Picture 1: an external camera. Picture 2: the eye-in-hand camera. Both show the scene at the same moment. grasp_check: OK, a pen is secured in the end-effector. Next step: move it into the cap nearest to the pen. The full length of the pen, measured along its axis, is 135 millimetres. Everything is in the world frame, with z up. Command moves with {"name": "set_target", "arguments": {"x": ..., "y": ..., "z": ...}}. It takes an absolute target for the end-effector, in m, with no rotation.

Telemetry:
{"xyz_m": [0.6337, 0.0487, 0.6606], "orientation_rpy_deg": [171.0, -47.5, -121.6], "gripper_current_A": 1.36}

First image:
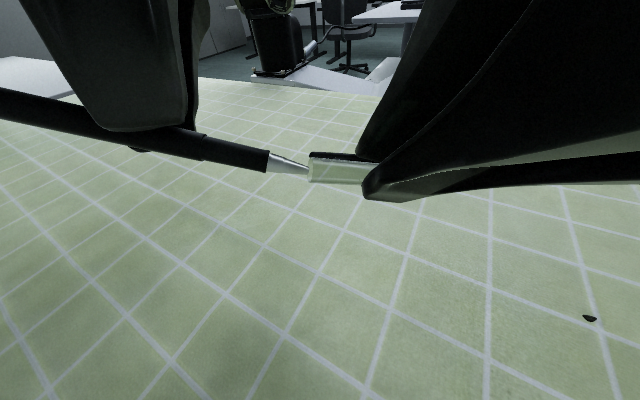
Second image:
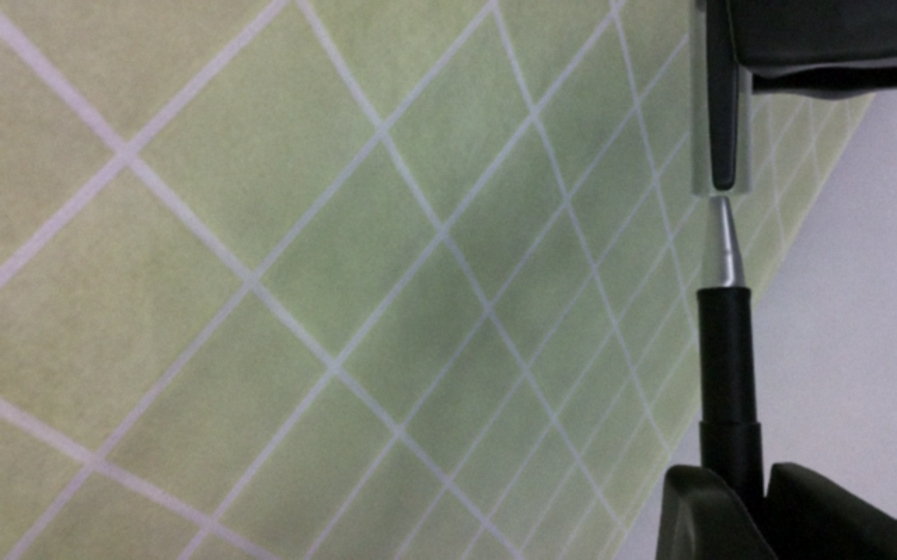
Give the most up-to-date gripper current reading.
1.36 A
